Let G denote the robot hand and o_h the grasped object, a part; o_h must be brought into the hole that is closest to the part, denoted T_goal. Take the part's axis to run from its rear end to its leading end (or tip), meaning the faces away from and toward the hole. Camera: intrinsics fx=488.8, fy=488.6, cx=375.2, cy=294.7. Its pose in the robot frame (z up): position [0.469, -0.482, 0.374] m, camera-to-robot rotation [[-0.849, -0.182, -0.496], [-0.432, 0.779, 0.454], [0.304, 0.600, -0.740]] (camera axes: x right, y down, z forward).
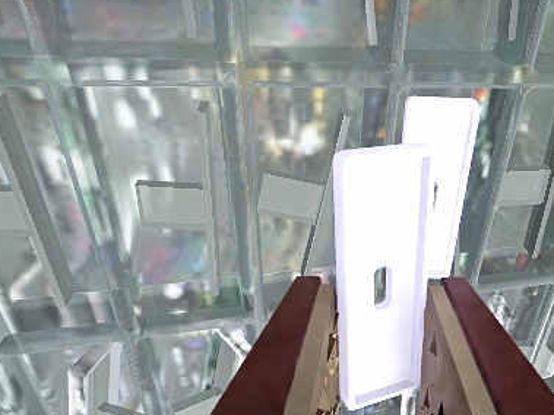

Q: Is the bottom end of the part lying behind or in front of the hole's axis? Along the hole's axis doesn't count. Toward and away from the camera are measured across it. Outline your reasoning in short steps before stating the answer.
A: Leading end at (377, 283), hole at (318, 213)
Gap along the axis ≈ 24.1 mm
Pushed straight in, it lands at (333, 200)
Its miss has a component of 5.4 px toward the viewer
Scale that way ≈ 5.16 px/mm
Offset = 5.4 / 5.16 = 1.0 mm
Answer: In front
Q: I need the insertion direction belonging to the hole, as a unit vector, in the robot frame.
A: [0.00, 0.00, -1.00]
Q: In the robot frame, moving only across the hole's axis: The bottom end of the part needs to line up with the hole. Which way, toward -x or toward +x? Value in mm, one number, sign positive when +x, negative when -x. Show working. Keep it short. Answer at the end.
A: Move to the right ≈ -3.3 mm, along [-0.69, -0.73, 0.00]
Move away from the viewer ≈ 1.0 mm, along [-0.73, 0.69, 0.00]
x: -3.3 × -0.69 + 1.0 × -0.73 = 1.5 mm
Answer: +1.5
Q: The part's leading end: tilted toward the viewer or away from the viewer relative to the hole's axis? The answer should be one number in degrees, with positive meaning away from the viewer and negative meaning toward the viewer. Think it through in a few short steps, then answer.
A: Leading end at (377, 283)
10 mm back along its center line: (416, 320)
If it were straight, that would be at (403, 332)
The difference has a component of 4.3 px toward the viewer
At about 5.8 px/mm, that's 4.3 / 5.8 = 0.7 mm
Its rear end leans asin(0.7 / 10) = 4° that way, so its leading end points away from the viewer
Answer: +4
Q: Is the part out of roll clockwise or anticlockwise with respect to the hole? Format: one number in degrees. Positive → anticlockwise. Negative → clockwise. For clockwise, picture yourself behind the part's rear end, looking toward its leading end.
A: +1
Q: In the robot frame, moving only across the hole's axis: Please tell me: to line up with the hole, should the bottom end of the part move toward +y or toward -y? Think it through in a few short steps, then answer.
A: Move to the right ≈ -3.3 mm, along [-0.69, -0.73, 0.00]
Move away from the viewer ≈ 1.0 mm, along [-0.73, 0.69, 0.00]
y: -3.3 × -0.73 + 1.0 × 0.69 = 3.1 mm
Answer: +y
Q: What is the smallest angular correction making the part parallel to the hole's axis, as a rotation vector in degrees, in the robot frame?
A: [-11, 5, 0]
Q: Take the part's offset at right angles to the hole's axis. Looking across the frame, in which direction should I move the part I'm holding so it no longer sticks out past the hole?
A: To the left.
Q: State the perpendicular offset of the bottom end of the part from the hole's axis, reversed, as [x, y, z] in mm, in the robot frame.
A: [1.5, 3.1, 0.0]
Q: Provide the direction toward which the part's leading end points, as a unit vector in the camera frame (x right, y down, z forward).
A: [-0.45, -0.45, 0.77]
